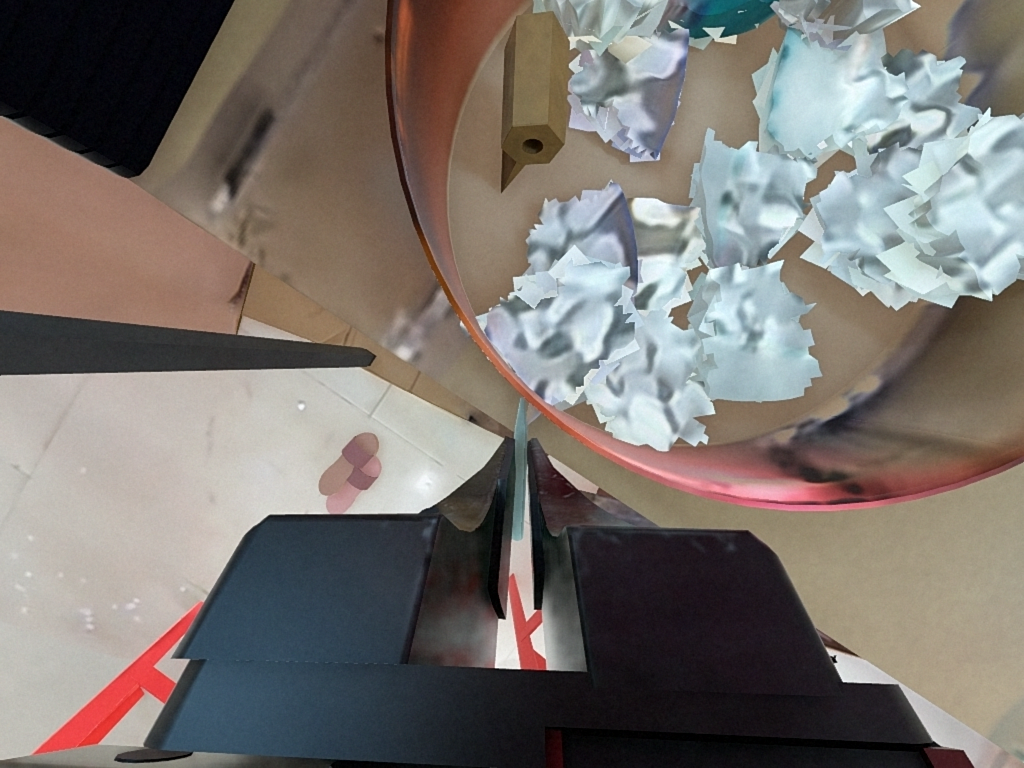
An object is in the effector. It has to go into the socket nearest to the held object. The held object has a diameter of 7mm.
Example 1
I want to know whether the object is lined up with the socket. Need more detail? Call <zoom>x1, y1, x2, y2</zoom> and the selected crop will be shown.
<zoom>280, 100, 760, 580</zoom>
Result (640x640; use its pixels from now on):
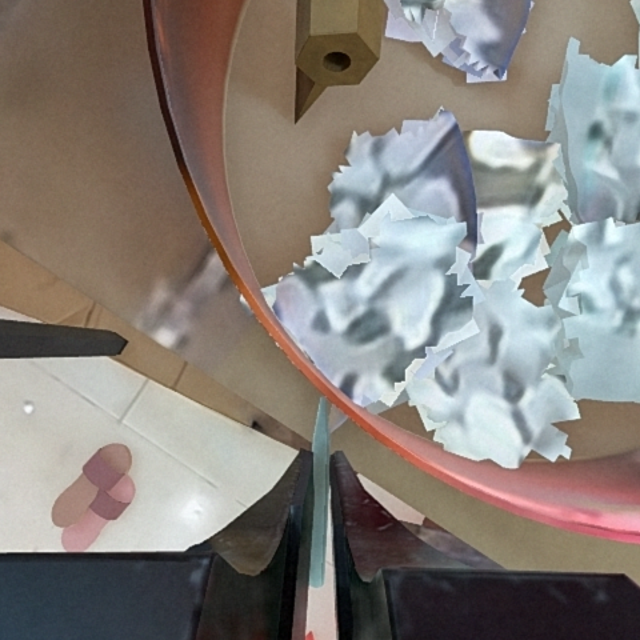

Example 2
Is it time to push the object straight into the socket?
No. Tilt the object's tail end 15° closer to the camera, pivoting on its leading end. Shift the object 3 mm farther from the camera. Then guide it straight in.
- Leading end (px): (323, 397)
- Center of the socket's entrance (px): (336, 62)
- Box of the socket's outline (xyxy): [322, 51, 351, 71]
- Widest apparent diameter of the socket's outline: 29 px
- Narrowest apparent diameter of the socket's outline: 20 px
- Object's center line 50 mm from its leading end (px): (318, 521)
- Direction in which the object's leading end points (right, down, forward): [0.03, -0.95, -0.32]
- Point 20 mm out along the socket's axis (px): (333, 126)
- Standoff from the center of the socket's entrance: 109 mm
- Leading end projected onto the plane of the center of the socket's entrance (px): (337, 56)
